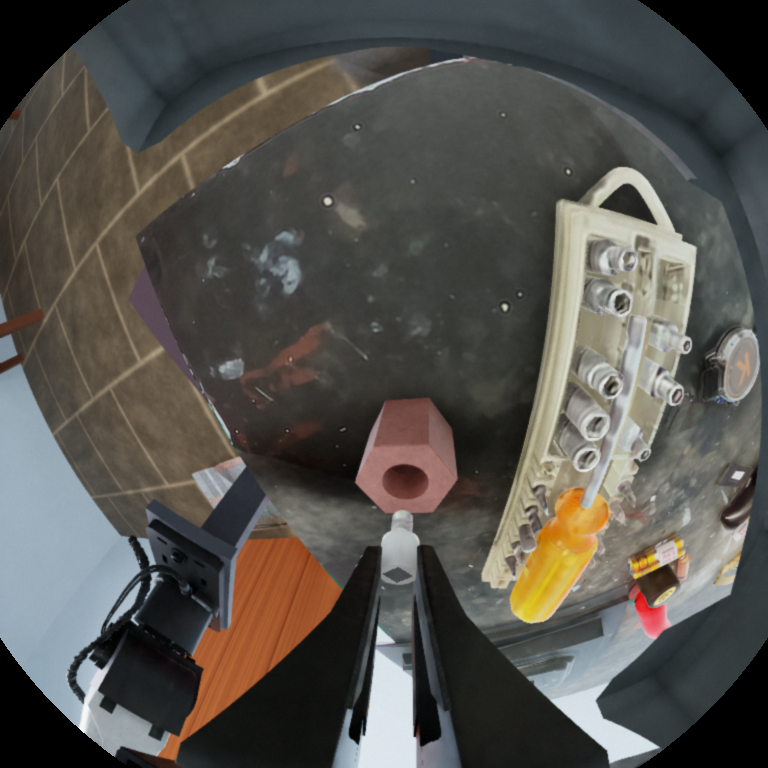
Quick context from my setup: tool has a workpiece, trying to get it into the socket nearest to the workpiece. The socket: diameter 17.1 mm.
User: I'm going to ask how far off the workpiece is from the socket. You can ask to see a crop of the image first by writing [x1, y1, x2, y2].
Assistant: [290, 450, 480, 640]
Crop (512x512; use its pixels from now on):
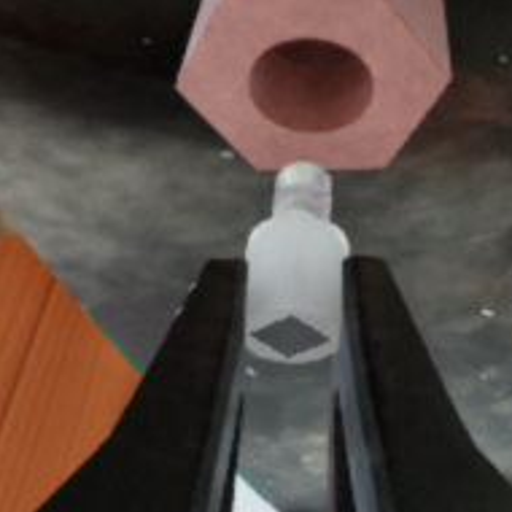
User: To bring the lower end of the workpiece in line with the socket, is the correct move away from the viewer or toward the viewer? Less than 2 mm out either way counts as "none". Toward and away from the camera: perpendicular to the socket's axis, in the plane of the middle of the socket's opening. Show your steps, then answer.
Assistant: Leading end at (303, 179), socket at (310, 88)
Gap along the axis ≈ 11.6 mm
Pushed straight in, it lands at (310, 120)
Its miss has a component of 31.9 px away from the viewer
Scale that way ≈ 5.34 px/mm
Offset = 31.9 / 5.34 = 6.0 mm
Final answer: Toward
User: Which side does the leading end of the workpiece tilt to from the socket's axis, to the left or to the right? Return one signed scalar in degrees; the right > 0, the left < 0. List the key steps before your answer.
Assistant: Leading end at (303, 179)
20 mm back along its center line: (293, 303)
If it were straight, that would be at (289, 303)
The difference has a component of 3.8 px to the right
At about 8.97 px/mm, that's 3.8 / 8.97 = 0.4 mm
Its rear end leans asin(0.4 / 20) = 1° that way, so its leading end points to the left
Final answer: -1
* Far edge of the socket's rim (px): (305, 133)
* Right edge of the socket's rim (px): (374, 93)
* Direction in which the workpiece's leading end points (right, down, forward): [0.10, -0.38, 0.92]
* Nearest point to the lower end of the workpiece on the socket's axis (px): (304, 147)
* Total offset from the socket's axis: 6.0 mm
